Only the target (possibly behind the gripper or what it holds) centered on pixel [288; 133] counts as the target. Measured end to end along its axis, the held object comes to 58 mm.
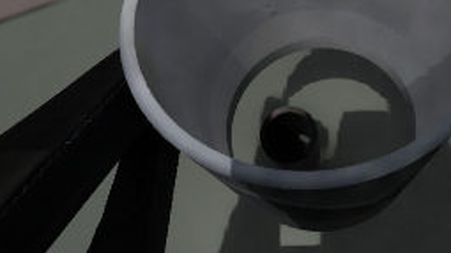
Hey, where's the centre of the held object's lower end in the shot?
(322, 126)

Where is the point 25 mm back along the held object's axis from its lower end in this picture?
(319, 89)

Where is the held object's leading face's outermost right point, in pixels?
(419, 126)

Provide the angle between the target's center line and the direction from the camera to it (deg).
13

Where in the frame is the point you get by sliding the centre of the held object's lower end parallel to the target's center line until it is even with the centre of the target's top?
(323, 135)

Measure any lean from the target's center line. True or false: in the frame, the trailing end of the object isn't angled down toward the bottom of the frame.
True

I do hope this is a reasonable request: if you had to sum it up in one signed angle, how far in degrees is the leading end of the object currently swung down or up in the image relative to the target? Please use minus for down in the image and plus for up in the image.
-6°
